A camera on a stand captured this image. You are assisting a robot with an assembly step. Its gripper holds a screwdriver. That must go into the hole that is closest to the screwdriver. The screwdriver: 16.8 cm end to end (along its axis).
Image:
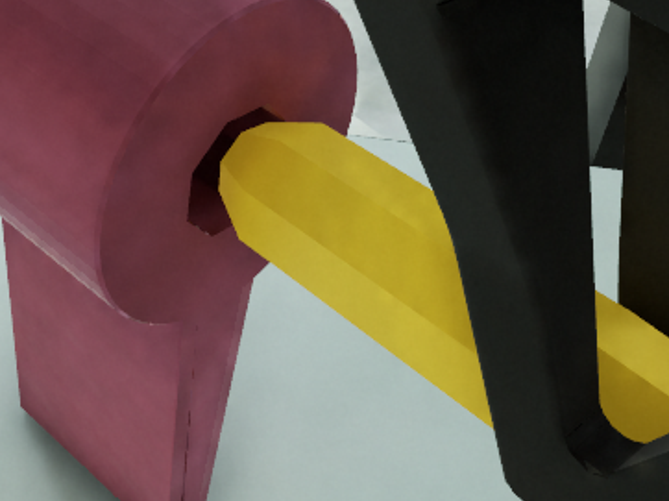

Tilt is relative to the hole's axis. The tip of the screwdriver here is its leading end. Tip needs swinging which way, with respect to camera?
Toward the camera.
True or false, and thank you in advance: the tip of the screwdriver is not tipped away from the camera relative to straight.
False
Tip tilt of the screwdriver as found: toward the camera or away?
As found, the tip is tilted 7° away from the camera.
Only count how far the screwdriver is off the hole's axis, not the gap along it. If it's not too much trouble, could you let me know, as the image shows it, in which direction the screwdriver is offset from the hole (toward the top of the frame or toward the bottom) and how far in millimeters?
Toward the top of the frame, 1.9 mm
